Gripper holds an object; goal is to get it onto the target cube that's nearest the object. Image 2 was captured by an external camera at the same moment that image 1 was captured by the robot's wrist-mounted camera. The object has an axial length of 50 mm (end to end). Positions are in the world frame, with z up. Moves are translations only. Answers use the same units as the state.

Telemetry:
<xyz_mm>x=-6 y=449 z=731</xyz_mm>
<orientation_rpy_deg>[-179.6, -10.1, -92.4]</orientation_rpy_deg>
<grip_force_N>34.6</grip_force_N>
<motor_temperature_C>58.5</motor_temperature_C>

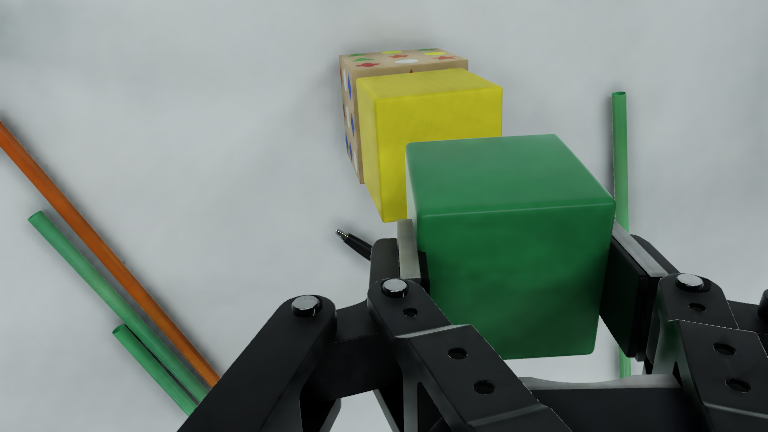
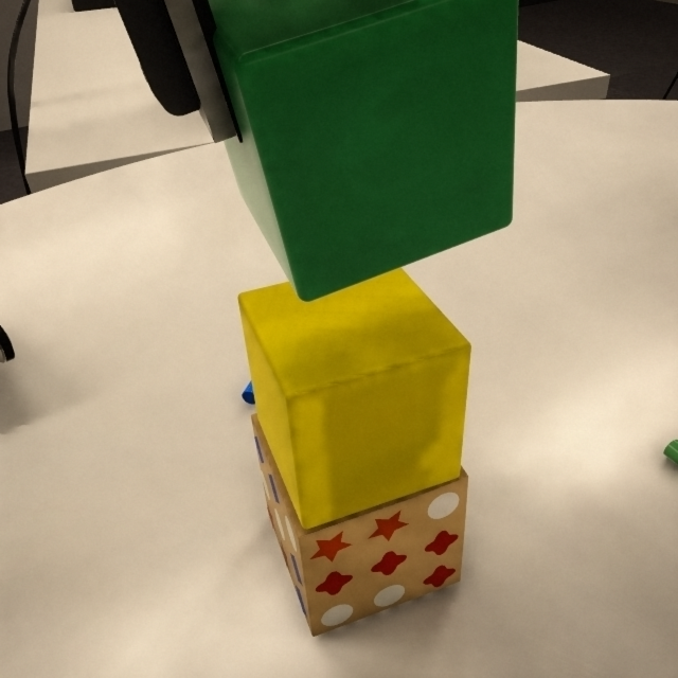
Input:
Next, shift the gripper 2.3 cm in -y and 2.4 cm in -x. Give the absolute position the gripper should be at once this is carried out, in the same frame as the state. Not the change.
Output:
x=-30 y=426 z=731
